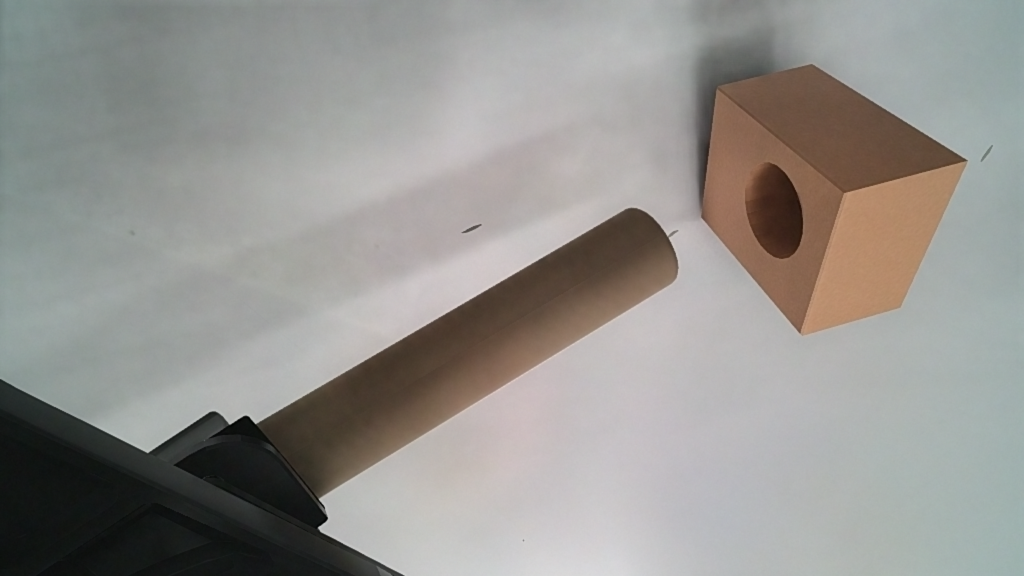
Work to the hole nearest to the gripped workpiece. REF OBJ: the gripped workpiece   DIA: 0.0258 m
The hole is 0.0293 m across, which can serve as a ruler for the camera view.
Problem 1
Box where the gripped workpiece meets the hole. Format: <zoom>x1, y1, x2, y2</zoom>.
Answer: <zoom>360, 0, 880, 520</zoom>
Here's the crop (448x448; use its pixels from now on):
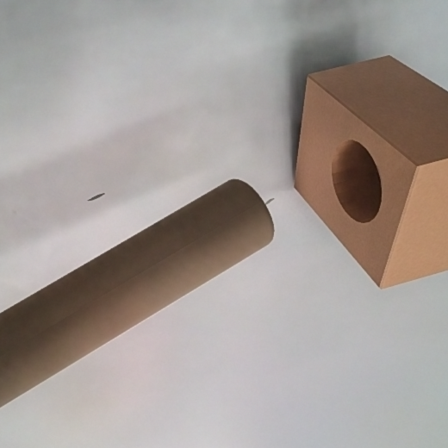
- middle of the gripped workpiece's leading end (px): (254, 209)
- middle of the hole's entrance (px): (354, 181)
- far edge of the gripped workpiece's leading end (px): (241, 212)
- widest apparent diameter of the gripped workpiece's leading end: 74 px
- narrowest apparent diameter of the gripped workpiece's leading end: 28 px
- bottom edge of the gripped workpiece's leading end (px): (271, 240)
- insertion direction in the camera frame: [0.96, -0.25, 0.10]
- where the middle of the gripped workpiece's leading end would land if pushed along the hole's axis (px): (352, 183)
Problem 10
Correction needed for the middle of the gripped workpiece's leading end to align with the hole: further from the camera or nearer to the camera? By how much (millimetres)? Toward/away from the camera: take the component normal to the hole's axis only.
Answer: nearer, 1.9 mm
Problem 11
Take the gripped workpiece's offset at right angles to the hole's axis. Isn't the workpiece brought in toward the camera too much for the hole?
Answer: No
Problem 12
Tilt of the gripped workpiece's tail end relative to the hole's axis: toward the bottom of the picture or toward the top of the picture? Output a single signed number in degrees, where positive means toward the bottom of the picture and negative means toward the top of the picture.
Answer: +15
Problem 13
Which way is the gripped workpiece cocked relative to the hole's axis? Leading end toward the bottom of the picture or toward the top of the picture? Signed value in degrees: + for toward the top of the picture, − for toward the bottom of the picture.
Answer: +15
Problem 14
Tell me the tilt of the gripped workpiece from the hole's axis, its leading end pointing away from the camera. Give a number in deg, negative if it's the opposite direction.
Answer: +2
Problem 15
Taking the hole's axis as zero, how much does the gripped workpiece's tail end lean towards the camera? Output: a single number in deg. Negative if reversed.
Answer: +2
